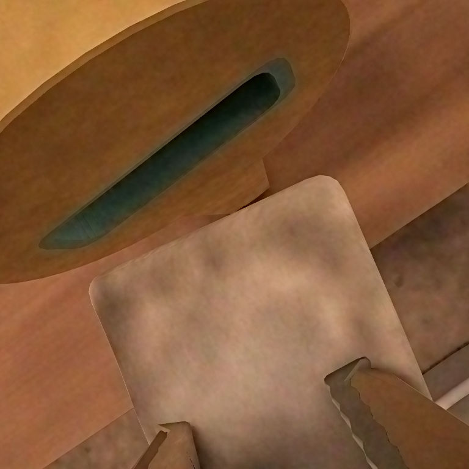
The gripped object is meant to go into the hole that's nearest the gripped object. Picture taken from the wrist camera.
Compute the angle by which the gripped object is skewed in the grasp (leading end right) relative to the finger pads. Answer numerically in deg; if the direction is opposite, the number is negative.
-2
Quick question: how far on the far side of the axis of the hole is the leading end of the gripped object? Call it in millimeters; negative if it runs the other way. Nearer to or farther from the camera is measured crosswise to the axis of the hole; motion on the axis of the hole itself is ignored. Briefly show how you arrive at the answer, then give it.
Leading end at (207, 226), hole at (169, 165)
Gap along the axis ≈ 23.6 mm
Pushed straight in, it lands at (160, 154)
Its miss has a component of 13.7 px to the near side
Scale that way ≈ 1.26 px/mm
Offset = 13.7 / 1.26 = 10.9 mm
Answer: -10.9
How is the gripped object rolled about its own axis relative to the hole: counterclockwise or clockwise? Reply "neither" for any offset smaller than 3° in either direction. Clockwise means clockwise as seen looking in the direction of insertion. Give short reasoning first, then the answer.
Across its leading end, its midline runs from (102, 274) to (326, 172)
Matched to the hole, that would run from (100, 274) to (326, 172)
So it's rolled about 2° counterclockwise
Answer: neither
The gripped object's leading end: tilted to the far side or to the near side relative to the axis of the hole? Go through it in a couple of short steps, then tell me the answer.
If it were straight, the gripped object would be seen about 79° from end-on
It's seen about 83° from end-on
Its rear end leans 83 - 79 = 4° to the far side, so its leading end points to the near side
Answer: Near side
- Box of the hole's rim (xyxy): [43, 64, 283, 240]
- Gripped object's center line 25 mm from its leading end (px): (244, 315)
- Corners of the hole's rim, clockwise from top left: (43, 239), (268, 64), (283, 98), (95, 240)
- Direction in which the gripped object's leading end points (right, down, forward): [-0.38, -0.92, 0.09]
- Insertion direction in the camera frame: [-0.55, -0.82, 0.15]
